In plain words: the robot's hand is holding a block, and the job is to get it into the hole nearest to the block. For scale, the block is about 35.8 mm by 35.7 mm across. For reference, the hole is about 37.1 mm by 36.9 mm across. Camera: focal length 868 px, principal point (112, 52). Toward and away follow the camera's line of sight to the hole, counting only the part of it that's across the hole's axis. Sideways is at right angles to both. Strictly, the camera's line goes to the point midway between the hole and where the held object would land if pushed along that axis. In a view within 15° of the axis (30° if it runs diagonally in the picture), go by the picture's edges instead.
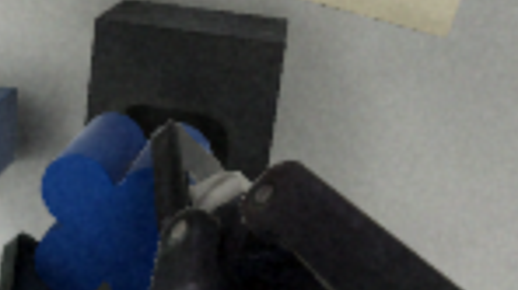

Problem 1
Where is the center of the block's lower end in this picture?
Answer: (143, 180)

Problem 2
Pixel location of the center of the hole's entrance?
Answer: (165, 165)

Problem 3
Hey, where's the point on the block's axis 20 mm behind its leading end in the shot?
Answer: (128, 206)

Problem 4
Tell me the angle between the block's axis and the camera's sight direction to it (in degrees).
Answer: 22

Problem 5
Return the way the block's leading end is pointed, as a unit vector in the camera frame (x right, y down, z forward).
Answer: [0.22, -0.18, 0.96]

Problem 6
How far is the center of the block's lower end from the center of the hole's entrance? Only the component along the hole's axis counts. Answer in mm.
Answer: Hard to tell at this size: probably 22 to 50 mm. A closer look would help.

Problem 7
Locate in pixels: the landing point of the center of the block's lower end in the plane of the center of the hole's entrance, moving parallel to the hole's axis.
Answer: (163, 143)

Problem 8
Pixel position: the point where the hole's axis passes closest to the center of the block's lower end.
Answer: (146, 206)

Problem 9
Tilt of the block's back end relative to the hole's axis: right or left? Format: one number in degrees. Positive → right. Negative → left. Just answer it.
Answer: -1

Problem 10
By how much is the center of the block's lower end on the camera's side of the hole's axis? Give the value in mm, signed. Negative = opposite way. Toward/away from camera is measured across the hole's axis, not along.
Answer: 6.3

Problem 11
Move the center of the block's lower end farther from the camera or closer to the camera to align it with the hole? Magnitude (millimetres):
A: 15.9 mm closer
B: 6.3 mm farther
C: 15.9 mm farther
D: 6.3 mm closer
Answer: B

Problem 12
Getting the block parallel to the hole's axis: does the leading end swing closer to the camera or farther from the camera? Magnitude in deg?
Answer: 0 degrees
